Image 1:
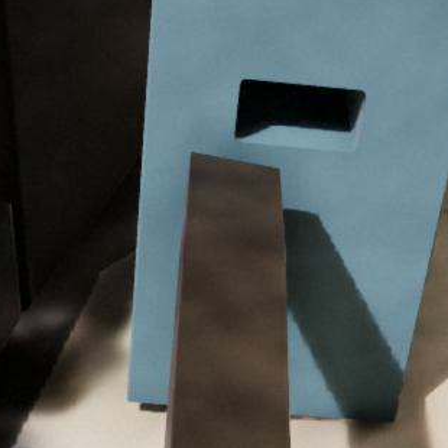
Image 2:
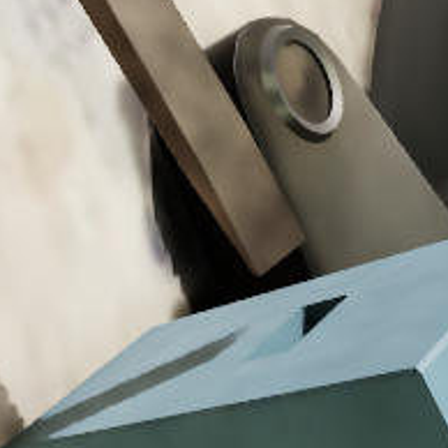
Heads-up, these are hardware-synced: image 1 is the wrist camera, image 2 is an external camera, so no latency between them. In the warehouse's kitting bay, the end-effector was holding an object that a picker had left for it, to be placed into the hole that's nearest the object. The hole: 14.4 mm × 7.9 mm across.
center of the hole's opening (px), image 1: (299, 116)
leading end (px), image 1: (235, 162)
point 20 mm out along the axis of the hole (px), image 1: (308, 200)
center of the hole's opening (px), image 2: (296, 327)
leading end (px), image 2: (282, 258)
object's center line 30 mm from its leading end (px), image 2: (156, 51)
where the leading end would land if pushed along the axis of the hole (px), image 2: (306, 305)
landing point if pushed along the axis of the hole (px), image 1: (235, 135)
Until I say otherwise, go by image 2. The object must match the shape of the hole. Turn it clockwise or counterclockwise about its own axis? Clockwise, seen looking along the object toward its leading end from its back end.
counterclockwise
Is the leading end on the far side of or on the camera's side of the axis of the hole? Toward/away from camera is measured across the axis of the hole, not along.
far side
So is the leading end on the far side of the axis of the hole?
yes
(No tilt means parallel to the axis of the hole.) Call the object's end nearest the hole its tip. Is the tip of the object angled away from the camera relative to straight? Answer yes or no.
no
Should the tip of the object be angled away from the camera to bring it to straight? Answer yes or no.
yes
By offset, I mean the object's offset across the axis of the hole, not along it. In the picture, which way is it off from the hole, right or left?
right
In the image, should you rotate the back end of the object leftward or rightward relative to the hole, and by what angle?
Rightward, 3°
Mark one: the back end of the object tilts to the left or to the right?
left
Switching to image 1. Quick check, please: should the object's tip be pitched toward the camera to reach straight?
No
